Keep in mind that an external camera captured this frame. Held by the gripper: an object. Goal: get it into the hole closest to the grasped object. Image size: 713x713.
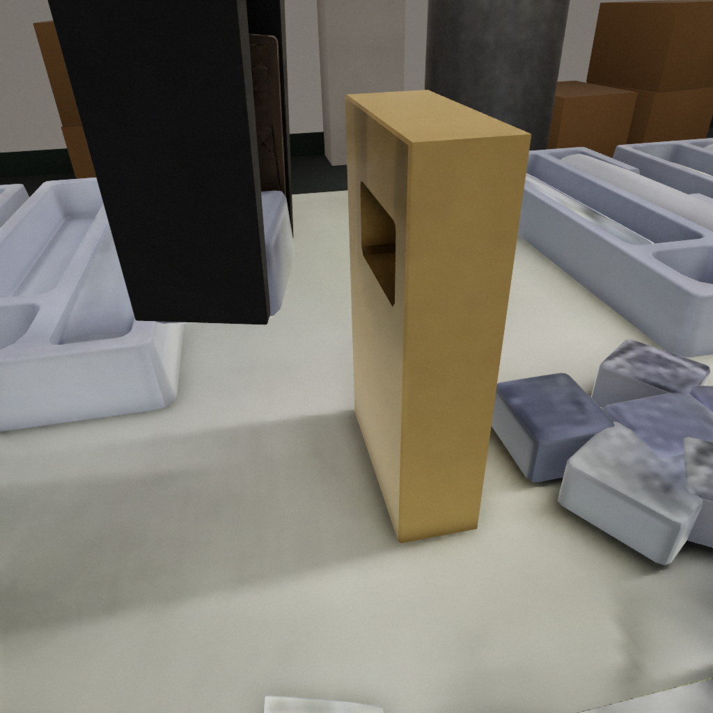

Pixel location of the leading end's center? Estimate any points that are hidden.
(283, 250)

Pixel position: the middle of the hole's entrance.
(376, 240)

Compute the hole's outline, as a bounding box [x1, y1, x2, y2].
[360, 178, 396, 310]

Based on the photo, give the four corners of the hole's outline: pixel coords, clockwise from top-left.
(360, 178), (396, 223), (394, 310), (361, 252)

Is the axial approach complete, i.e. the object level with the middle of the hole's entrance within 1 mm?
no

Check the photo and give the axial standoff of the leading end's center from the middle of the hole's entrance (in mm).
22

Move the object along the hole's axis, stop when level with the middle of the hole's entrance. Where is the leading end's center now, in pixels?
(380, 240)

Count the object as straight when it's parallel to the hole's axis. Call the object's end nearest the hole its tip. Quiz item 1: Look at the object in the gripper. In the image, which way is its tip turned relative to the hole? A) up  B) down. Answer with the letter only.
B

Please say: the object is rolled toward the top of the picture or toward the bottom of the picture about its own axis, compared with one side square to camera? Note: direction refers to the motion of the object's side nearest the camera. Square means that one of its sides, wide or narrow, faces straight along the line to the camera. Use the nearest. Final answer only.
down

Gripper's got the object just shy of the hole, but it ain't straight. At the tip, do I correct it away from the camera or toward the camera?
Away

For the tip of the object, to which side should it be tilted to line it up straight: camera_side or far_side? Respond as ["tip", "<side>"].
["tip", "far_side"]

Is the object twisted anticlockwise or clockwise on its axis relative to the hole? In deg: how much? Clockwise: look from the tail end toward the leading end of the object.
2° clockwise

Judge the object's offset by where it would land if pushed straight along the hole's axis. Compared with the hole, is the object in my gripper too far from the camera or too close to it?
It's too close to the camera.

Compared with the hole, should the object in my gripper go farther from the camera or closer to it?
It should go farther from the camera.
